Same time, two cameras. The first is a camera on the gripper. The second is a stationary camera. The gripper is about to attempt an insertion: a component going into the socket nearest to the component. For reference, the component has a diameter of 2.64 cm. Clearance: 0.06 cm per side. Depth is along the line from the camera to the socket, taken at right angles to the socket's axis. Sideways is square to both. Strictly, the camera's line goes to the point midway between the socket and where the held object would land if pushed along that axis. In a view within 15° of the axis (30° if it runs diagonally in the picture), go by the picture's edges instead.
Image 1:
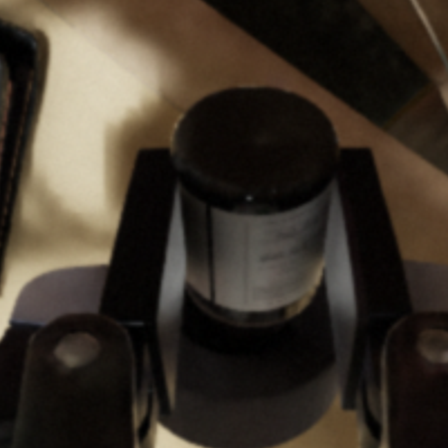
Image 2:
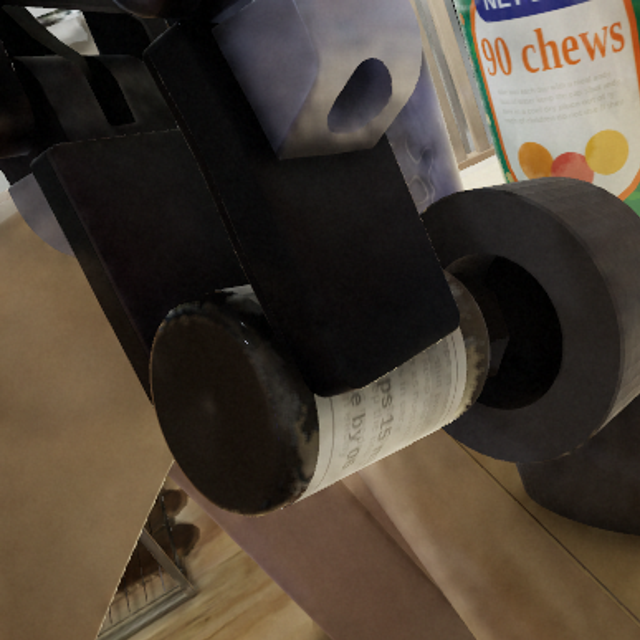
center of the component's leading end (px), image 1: [250, 298]
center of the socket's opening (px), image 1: [237, 300]
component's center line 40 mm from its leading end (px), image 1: [254, 161]
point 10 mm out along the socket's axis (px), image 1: [237, 270]
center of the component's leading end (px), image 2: [462, 329]
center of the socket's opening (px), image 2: [491, 333]
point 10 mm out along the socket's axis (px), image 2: [456, 350]
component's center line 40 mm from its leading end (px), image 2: [257, 397]
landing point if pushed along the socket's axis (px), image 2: [475, 323]
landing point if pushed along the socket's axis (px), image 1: [250, 309]
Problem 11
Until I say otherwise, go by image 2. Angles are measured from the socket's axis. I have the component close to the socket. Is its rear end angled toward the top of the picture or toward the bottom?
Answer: Top
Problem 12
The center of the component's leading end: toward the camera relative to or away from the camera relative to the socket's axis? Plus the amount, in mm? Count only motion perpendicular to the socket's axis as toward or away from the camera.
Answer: away, 2.2 mm
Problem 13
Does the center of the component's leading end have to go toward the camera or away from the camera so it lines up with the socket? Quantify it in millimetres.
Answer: toward, 2.2 mm
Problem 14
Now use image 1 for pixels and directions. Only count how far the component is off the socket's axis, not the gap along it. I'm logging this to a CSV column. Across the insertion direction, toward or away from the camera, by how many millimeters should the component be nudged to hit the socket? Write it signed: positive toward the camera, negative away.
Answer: -2.3
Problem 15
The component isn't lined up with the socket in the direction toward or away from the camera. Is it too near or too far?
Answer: Too near
